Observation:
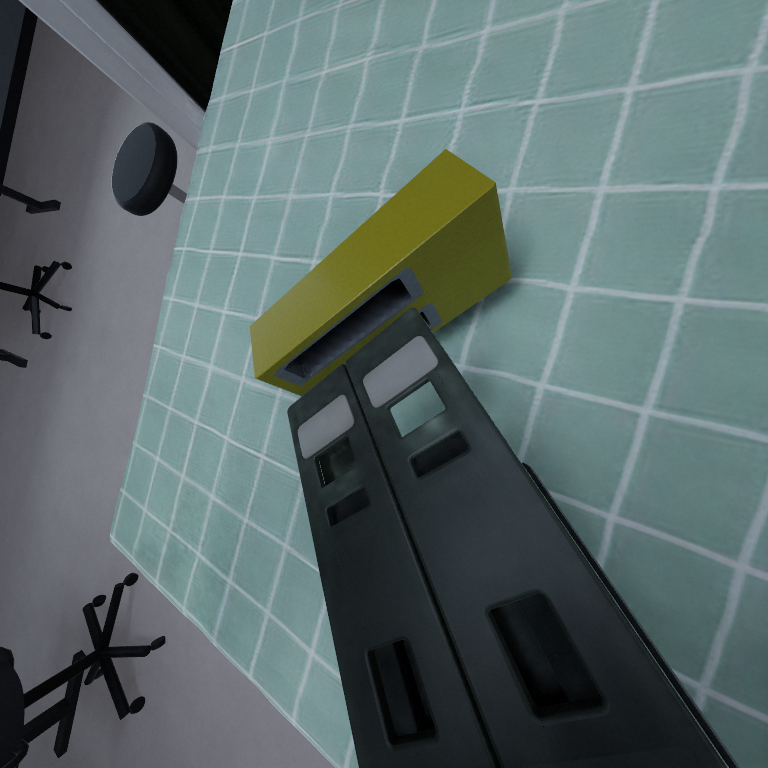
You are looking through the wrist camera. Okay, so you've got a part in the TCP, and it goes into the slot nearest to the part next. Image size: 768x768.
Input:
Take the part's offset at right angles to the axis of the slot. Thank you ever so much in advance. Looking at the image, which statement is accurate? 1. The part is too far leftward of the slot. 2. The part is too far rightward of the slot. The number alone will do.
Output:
1

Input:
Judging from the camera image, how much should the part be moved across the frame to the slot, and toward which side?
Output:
2.3 mm toward the right

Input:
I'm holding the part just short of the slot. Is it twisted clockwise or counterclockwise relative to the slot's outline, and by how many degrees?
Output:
Counterclockwise, 2.7 degrees.

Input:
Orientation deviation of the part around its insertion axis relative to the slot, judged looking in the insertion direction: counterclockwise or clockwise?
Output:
counterclockwise

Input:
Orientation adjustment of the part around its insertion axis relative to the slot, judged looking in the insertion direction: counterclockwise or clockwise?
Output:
clockwise

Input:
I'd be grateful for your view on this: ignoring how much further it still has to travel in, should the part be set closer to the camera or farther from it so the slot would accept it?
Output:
farther

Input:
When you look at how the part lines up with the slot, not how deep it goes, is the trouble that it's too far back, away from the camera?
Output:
No
